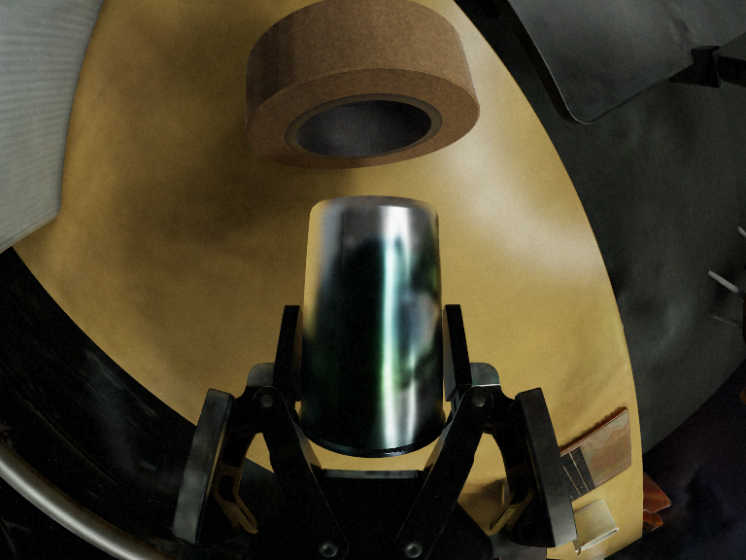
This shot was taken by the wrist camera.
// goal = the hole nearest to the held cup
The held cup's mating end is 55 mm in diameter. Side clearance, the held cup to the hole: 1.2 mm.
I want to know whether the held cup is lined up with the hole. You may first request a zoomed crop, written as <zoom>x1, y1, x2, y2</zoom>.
<zoom>50, 70, 510, 530</zoom>
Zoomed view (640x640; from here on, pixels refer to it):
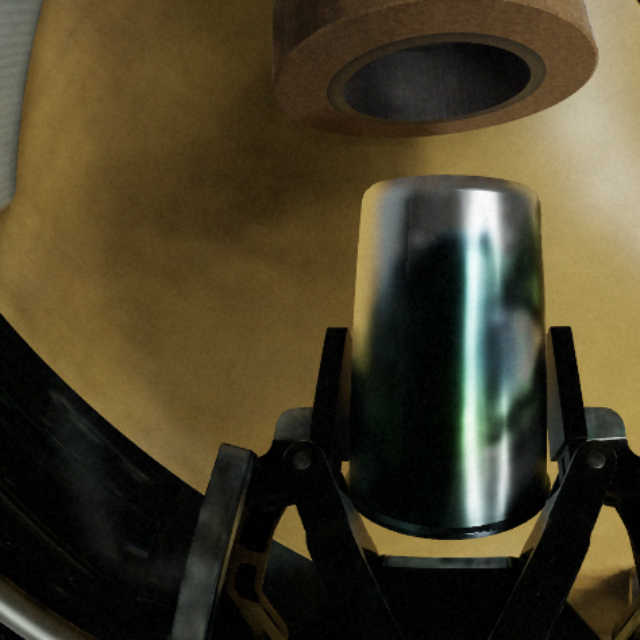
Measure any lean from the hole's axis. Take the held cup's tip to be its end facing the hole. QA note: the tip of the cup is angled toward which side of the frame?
Right
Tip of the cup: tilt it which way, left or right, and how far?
7.5° to the left
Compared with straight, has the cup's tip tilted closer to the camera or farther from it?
Closer to the camera.
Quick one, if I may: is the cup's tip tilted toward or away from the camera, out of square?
Toward
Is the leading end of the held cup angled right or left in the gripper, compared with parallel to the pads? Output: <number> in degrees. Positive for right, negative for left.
1.1
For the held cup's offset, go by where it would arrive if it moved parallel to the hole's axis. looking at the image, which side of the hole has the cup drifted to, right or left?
right
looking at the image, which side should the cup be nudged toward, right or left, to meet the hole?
left
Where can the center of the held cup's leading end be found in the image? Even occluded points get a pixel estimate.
(451, 187)
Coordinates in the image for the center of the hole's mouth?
(437, 88)
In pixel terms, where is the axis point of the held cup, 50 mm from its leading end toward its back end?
(449, 356)
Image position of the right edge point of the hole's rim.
(530, 79)
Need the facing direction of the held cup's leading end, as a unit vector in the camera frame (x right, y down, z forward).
[0.01, -1.00, -0.08]
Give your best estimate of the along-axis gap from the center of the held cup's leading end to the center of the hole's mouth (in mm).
31.8 mm
